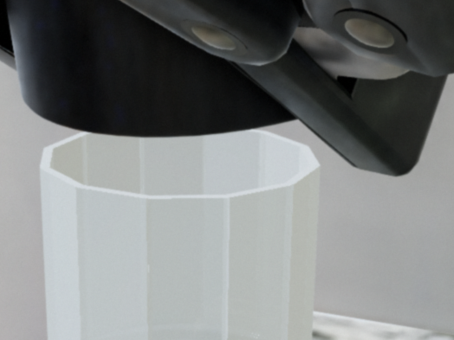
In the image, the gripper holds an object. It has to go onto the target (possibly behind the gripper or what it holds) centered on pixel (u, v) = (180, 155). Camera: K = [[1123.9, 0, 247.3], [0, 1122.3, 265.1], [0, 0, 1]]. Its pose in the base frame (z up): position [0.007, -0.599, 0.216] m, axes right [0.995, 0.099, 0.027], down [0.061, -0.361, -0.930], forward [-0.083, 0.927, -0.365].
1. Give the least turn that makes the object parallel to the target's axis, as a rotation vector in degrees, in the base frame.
[-6, 5, 0]
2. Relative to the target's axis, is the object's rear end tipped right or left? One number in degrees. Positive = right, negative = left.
-6
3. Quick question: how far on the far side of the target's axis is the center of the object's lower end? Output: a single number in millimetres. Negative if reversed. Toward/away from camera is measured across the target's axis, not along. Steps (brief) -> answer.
Bottom at (206, 74), target at (180, 155)
Gap along the axis ≈ 15.9 mm
Pushed straight on, it lands at (204, 192)
Its miss has a component of 36.5 px closer to the camera
Scale that way ≈ 2.06 px/mm
Offset = 36.5 / 2.06 = 17.7 mm
Answer: -17.7
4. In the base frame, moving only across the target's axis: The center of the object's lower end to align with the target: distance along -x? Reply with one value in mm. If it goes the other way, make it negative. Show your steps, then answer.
Move right ≈ -3.5 mm, along [0.99, 0.14, 0.00]
Move farther from the camera ≈ 17.7 mm, along [-0.14, 0.99, 0.00]
x: -3.5 × 0.99 + 17.7 × -0.14 = -5.9 mm
Answer: 5.9
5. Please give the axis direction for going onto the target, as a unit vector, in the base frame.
[0.00, 0.00, -1.00]
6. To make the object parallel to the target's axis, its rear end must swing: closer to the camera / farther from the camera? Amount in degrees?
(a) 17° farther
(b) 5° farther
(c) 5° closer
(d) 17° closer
b
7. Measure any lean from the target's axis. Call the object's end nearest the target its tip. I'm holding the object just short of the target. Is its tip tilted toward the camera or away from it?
Away from the camera.
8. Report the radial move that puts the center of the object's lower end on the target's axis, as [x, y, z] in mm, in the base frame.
[-6.0, 17.0, 0.0]
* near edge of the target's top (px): (178, 199)
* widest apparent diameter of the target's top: 280 px
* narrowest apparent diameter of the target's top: 77 px
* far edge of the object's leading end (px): (203, 26)
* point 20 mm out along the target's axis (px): (180, 19)
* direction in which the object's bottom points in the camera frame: [0.08, 0.89, 0.45]
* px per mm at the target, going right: 6.8
